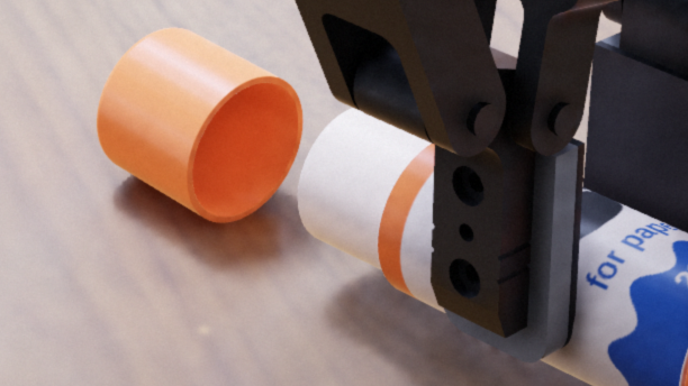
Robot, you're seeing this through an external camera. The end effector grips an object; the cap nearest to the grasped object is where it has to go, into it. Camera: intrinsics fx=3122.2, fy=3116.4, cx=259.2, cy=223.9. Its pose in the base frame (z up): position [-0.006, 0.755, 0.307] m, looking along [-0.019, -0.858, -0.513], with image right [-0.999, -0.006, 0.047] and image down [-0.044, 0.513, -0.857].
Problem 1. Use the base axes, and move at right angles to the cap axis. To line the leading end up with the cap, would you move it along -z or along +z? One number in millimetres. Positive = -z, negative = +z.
4.6

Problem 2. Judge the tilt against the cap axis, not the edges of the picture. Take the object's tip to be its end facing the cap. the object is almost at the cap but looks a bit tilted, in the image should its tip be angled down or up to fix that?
its tip should be angled up.

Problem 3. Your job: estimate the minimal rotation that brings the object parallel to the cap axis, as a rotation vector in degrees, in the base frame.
[-2, -2, -1]

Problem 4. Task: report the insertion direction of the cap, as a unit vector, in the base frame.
[0.69, -0.72, 0.00]

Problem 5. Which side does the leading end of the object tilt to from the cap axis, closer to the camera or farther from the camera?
farther

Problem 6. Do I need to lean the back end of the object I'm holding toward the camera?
No.

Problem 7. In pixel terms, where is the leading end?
[348, 173]

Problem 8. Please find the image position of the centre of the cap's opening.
[246, 150]

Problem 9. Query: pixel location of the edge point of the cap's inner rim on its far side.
[284, 171]

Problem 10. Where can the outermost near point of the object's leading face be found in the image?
[309, 151]

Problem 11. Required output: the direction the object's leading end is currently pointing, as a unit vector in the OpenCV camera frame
[-0.70, -0.35, 0.63]

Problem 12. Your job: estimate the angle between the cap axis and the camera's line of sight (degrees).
51.9

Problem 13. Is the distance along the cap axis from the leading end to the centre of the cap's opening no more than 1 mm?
no

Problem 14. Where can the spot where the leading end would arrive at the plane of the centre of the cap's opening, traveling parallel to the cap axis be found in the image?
[257, 123]
